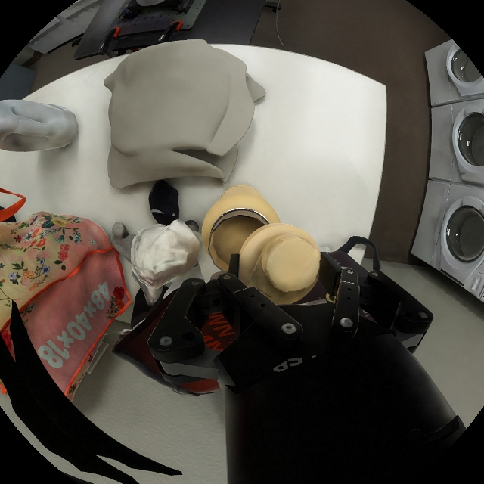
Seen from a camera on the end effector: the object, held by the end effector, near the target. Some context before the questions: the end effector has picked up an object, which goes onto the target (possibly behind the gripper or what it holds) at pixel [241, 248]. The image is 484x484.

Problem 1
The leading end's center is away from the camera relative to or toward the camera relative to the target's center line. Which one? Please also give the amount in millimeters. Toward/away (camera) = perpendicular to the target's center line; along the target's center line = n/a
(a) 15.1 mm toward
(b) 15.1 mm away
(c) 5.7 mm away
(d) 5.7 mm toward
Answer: b

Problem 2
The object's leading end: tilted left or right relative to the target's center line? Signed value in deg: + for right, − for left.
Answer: -3

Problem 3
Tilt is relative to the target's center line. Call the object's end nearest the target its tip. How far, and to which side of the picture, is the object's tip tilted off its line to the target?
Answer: 3° to the left

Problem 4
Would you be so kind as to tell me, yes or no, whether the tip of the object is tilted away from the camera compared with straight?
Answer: Yes
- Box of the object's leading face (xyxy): [238, 223, 313, 296]
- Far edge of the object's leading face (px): [282, 295]
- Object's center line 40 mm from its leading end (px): [287, 276]
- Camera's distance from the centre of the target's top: 18.6 cm
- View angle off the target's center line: 21 degrees
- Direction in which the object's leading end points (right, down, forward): [-0.02, -0.18, 0.98]

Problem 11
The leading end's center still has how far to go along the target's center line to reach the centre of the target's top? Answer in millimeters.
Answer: Hard to tell at this size: probably 1 to 20 mm. A closer look would settle it.
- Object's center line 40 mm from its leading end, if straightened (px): [285, 284]
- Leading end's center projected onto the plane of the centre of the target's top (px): [275, 256]
